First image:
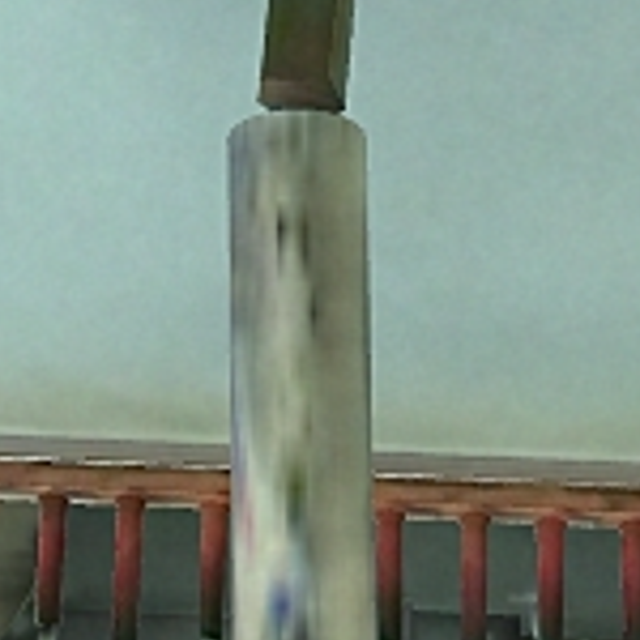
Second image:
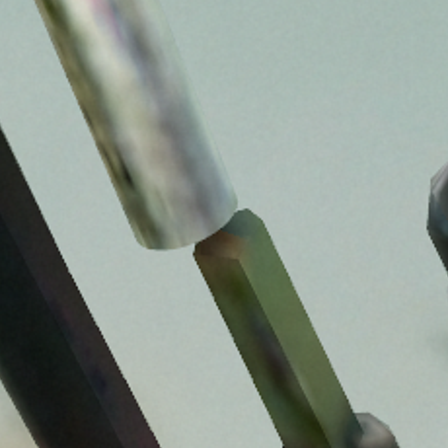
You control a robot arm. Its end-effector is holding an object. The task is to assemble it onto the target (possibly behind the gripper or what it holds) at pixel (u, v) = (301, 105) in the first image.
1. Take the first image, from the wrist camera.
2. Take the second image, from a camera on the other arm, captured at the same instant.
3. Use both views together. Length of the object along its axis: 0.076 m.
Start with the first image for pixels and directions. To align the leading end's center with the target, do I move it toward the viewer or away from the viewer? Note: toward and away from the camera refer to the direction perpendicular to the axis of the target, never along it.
away
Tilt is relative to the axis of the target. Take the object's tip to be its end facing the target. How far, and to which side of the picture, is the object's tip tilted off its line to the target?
4.4° to the left
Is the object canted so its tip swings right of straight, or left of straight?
Left
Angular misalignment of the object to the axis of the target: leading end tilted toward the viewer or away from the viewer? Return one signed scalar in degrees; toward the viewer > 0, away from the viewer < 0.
6.5
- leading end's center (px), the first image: (297, 140)
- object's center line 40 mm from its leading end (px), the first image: (303, 589)
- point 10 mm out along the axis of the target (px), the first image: (295, 205)
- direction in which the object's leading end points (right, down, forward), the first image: [-0.02, -1.00, 0.06]
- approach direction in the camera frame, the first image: [0.05, -0.98, 0.18]
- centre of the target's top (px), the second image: (224, 231)
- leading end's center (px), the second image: (185, 217)
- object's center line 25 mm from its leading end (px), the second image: (109, 31)
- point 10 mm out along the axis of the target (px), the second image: (193, 168)
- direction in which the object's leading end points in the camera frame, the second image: [0.39, 0.74, 0.55]
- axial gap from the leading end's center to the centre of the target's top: 5.7 mm
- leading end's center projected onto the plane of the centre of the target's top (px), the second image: (203, 253)
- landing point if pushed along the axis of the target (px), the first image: (301, 82)
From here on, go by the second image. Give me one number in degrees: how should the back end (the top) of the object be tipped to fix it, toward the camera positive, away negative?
+7.0°
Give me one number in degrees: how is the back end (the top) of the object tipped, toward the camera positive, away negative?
-7.0°
